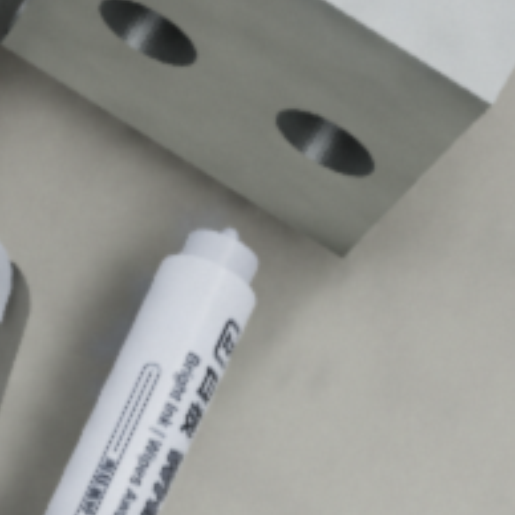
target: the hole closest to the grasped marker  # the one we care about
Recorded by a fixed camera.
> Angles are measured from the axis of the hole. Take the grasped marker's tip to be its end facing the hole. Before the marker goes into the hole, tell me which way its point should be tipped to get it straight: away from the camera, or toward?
Toward
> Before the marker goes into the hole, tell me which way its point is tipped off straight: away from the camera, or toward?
Away
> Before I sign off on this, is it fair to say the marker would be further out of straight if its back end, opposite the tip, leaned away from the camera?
No
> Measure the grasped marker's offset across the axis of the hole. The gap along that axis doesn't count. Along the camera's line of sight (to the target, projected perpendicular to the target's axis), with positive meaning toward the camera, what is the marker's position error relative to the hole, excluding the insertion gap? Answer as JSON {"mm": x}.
{"mm": 6}
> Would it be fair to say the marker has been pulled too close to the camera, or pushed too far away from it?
pulled
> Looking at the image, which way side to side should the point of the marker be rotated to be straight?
Right
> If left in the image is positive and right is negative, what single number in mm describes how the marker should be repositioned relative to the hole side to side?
-5 mm
